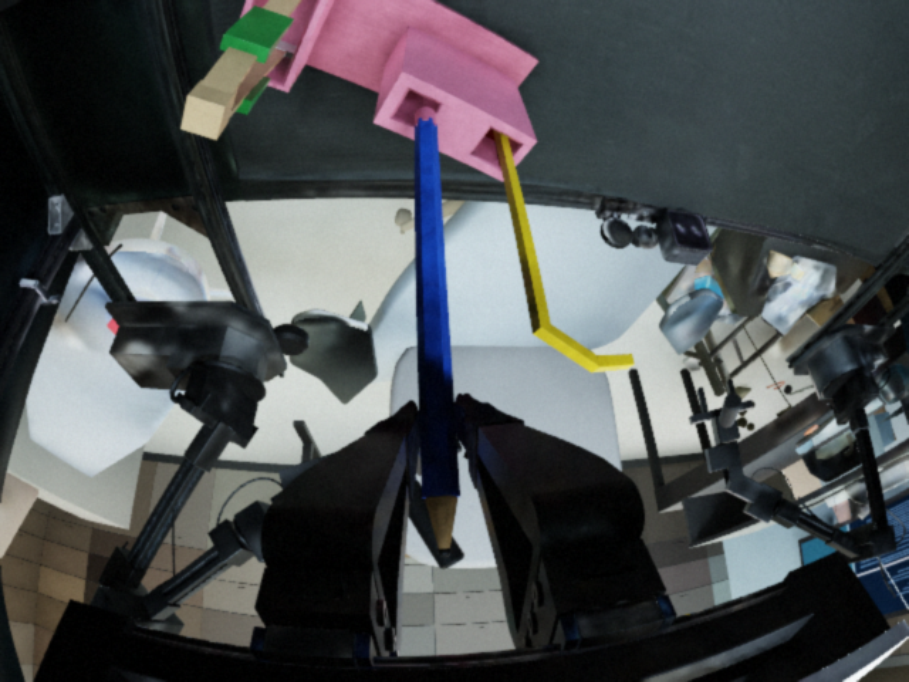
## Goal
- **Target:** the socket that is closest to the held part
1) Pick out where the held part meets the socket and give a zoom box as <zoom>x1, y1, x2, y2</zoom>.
<zoom>370, 30, 520, 180</zoom>
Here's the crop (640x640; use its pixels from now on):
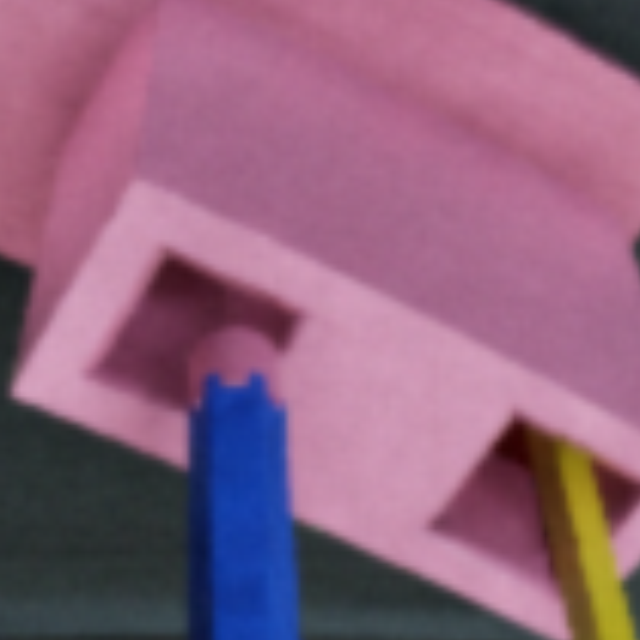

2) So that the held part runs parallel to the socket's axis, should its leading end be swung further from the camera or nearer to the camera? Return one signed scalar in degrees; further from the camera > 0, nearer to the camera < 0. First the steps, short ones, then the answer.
If it were straight, the held part would be seen about 28° from end-on
It's seen about 34° from end-on
Its rear end leans 34 - 28 = 6° further from the camera, so its leading end points nearer to the camera
Answer: 6

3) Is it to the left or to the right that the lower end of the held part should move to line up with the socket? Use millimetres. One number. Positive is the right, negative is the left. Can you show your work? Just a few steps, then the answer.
Leading end at (235, 358), socket at (194, 344)
Gap along the axis ≈ 4.6 mm
Pushed straight in, it lands at (235, 341)
Its miss has a component of 40.9 px to the right
Scale that way ≈ 8.27 px/mm
Offset = 40.9 / 8.27 = 4.9 mm
Answer: -4.9

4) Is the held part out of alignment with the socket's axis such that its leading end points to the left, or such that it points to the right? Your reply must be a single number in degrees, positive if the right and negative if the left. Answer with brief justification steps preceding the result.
Leading end at (235, 358)
50 mm back along its center line: (243, 627)
If it were straight, that would be at (232, 584)
The difference has a component of 12.9 px to the right
At about 9.95 px/mm, that's 12.9 / 9.95 = 1.3 mm
Its rear end leans asin(1.3 / 50) = 1° that way, so its leading end points to the left
Answer: -1

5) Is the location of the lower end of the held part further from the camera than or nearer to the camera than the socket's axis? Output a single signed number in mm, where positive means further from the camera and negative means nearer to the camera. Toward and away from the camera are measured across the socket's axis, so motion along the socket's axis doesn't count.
-0.5
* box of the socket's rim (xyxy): [84, 248, 306, 435]
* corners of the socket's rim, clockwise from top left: (159, 248), (306, 316), (226, 435), (84, 373)
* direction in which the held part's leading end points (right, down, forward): [-0.06, -0.89, 0.45]
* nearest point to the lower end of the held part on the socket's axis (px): (193, 360)
